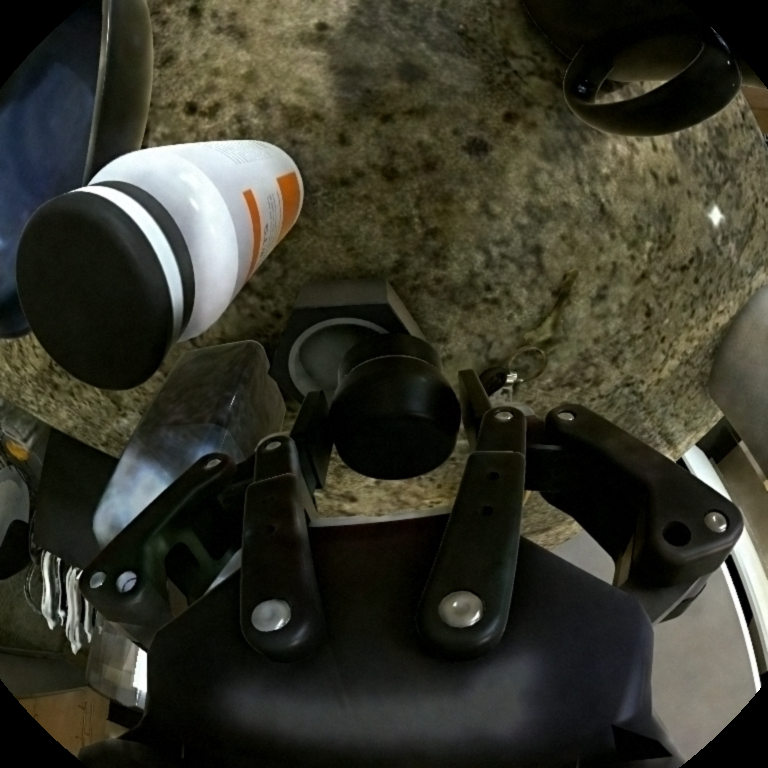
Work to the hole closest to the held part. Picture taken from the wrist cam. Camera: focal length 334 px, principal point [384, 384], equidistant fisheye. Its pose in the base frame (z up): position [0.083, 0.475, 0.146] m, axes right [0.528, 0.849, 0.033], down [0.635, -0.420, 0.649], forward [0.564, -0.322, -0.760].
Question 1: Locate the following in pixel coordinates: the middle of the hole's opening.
[347, 370]

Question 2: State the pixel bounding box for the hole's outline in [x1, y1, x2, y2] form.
[294, 323, 401, 408]

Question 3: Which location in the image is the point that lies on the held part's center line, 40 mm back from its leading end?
[397, 448]

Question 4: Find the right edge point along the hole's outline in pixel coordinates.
[401, 370]

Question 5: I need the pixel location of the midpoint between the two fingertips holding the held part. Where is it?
[392, 398]

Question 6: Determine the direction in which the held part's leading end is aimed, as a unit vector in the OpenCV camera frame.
[-0.05, -0.69, 0.72]

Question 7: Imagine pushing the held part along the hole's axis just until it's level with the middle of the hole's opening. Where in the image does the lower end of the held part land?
[390, 371]

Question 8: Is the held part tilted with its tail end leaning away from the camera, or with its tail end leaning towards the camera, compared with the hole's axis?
Away

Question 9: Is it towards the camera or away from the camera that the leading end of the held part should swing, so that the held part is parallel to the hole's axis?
Away

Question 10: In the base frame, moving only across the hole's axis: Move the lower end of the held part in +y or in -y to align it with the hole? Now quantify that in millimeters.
-y, 16.1 mm

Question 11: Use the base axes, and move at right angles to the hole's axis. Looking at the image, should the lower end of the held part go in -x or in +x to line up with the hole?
-x

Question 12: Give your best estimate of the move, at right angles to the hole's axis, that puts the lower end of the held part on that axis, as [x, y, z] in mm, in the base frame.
[-11.5, -16.1, 0.0]

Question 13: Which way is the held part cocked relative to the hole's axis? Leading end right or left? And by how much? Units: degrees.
Left, 1°

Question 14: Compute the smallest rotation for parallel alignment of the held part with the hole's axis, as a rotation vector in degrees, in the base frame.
[-1, -4, 0]
